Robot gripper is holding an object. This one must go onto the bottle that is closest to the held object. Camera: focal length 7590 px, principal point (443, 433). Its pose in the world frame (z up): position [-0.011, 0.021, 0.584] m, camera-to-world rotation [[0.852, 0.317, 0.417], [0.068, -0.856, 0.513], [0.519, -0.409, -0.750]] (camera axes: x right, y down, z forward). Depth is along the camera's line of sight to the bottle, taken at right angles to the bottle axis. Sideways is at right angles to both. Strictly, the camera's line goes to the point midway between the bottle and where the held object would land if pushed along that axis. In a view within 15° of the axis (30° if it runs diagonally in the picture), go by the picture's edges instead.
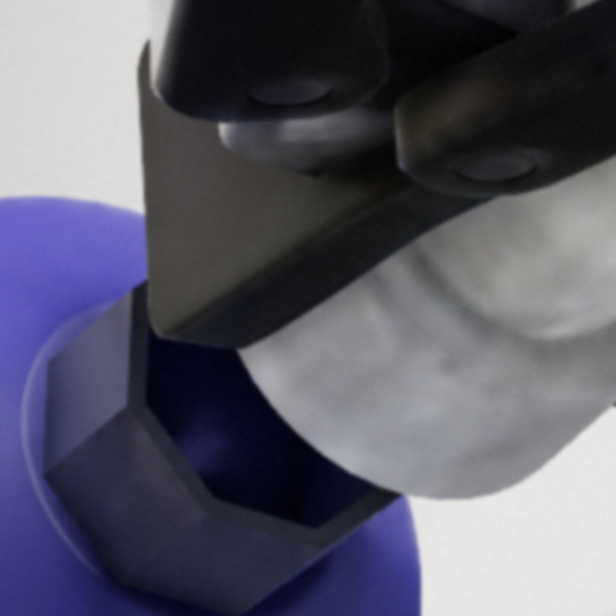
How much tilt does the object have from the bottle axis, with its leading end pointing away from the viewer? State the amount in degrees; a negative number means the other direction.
1

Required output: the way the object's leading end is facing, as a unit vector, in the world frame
[0.01, 0.01, -1.00]

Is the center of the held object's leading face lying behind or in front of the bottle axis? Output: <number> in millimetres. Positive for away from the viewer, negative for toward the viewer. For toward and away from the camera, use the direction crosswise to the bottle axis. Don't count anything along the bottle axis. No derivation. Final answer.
5.5

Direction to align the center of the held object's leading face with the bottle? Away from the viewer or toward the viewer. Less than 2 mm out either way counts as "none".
toward

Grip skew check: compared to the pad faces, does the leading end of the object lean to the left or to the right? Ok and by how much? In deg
0°

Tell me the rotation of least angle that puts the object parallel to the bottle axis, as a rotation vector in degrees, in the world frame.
[0, 1, 0]

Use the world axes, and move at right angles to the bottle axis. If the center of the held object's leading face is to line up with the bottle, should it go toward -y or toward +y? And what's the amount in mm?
3.6 mm -y

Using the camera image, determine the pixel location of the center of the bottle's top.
(269, 390)

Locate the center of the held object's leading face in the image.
(398, 306)

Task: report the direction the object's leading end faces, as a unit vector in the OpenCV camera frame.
[-0.51, 0.41, 0.76]

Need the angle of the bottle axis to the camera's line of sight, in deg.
41

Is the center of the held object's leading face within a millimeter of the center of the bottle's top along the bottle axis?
no

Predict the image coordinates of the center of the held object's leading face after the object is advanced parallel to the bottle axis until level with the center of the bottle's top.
(327, 365)
